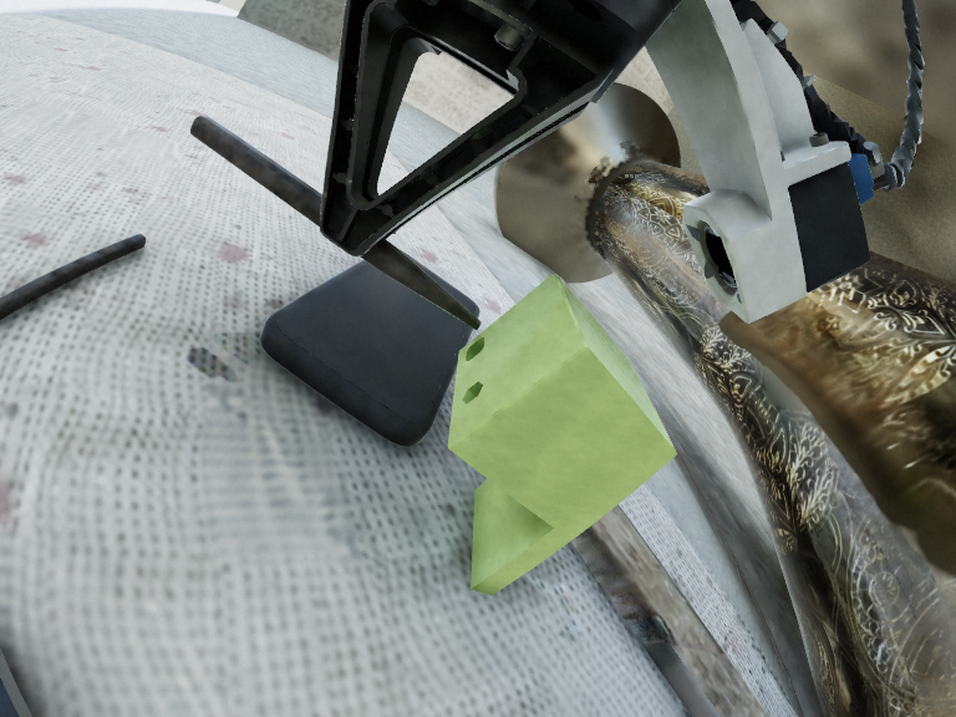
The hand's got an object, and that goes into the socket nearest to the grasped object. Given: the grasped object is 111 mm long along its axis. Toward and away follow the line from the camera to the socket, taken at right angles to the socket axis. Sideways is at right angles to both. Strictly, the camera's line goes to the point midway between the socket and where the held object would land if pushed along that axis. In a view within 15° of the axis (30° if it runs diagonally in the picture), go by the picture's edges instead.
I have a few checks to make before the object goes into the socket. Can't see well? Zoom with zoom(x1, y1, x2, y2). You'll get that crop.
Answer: zoom(380, 240, 520, 380)
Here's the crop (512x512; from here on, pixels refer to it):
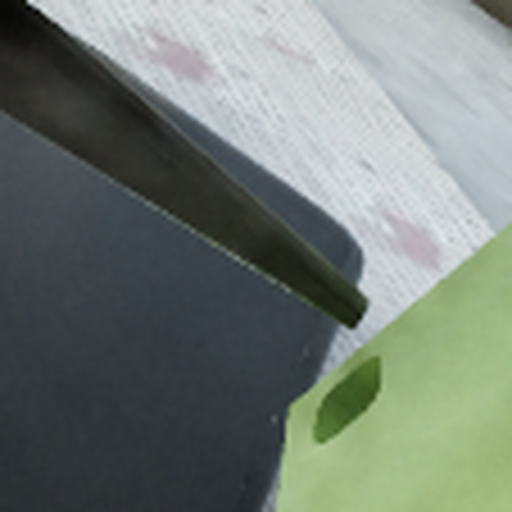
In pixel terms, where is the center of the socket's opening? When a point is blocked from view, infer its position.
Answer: (347, 399)
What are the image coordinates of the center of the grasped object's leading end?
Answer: (361, 314)
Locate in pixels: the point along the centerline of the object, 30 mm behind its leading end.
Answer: (42, 78)
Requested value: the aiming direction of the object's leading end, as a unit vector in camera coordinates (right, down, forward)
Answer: [0.80, 0.58, 0.14]
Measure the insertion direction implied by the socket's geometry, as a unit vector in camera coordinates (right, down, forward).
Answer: [0.68, 0.64, 0.35]
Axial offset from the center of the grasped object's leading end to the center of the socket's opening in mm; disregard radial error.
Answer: 3.4 mm
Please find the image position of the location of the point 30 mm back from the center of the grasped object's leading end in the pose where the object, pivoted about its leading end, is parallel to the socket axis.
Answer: (73, 34)
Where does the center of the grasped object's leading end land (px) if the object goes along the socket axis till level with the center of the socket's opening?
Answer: (392, 345)
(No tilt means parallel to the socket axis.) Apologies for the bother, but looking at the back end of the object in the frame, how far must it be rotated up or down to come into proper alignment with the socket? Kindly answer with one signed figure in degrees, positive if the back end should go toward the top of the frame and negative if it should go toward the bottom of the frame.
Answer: +7°
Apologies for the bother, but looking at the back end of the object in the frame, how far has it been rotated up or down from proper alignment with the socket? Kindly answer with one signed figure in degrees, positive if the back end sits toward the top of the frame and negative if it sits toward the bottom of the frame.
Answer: -7°
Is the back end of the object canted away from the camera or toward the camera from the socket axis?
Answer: away
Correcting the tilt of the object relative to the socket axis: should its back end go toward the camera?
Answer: yes
